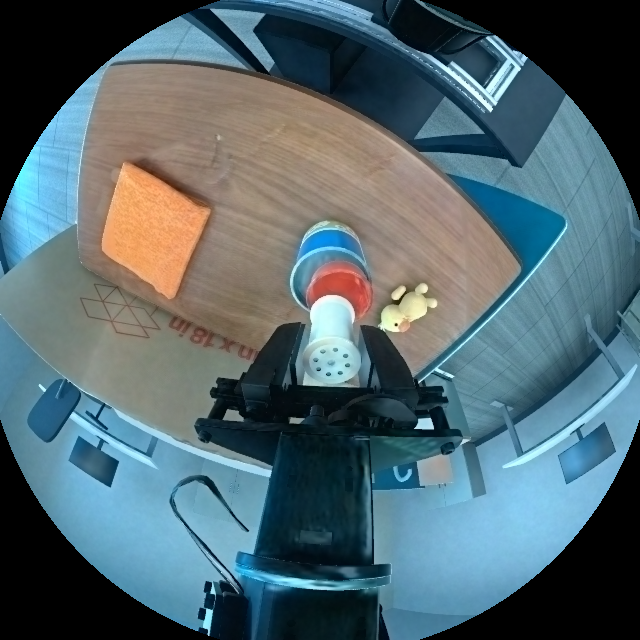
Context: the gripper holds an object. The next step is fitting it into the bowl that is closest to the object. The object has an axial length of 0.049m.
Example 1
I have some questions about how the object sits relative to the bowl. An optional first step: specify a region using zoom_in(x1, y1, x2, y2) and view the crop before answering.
zoom_in(230, 260, 410, 440)
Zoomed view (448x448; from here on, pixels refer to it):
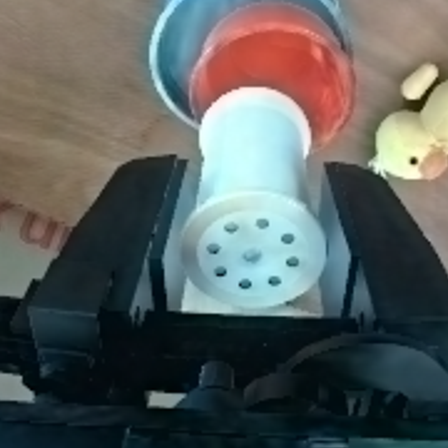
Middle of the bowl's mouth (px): (273, 98)
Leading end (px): (255, 137)
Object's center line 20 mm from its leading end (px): (254, 177)
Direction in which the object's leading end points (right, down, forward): [0.05, -0.48, 0.87]
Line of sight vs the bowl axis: 35°
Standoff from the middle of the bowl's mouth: 11.7 mm
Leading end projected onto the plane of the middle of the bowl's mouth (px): (254, 111)
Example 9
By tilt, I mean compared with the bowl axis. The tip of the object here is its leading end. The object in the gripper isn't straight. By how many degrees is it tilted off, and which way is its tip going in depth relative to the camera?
11°, tip away from the camera
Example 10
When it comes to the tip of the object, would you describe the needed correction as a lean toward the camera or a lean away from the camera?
Toward
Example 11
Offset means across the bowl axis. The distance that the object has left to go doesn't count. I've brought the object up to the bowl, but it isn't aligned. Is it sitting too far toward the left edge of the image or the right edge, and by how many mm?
The left edge, 5.3 mm
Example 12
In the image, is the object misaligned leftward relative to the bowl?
Yes
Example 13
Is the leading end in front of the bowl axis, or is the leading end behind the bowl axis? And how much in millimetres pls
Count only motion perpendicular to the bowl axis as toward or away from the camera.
4.1 mm behind
